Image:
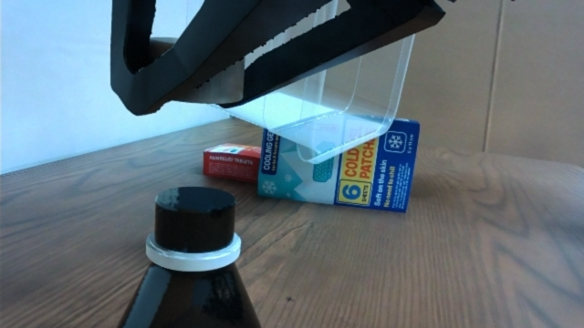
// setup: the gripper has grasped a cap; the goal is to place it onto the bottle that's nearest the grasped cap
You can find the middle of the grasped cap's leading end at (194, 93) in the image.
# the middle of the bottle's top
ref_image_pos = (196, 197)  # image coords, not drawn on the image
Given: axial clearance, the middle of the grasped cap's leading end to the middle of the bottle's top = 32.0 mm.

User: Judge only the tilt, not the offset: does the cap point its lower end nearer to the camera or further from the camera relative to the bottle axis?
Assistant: Further
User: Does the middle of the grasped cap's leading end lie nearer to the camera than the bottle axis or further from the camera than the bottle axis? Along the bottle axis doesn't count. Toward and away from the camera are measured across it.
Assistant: Further
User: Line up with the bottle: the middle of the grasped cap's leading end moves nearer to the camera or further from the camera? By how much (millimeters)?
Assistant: 6.0 mm nearer
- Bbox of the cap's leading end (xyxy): [143, 84, 242, 103]
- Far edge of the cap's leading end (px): (194, 85)
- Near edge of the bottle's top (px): (196, 210)
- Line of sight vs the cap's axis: 80°
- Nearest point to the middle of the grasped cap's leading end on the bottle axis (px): (202, 96)
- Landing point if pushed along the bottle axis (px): (189, 191)
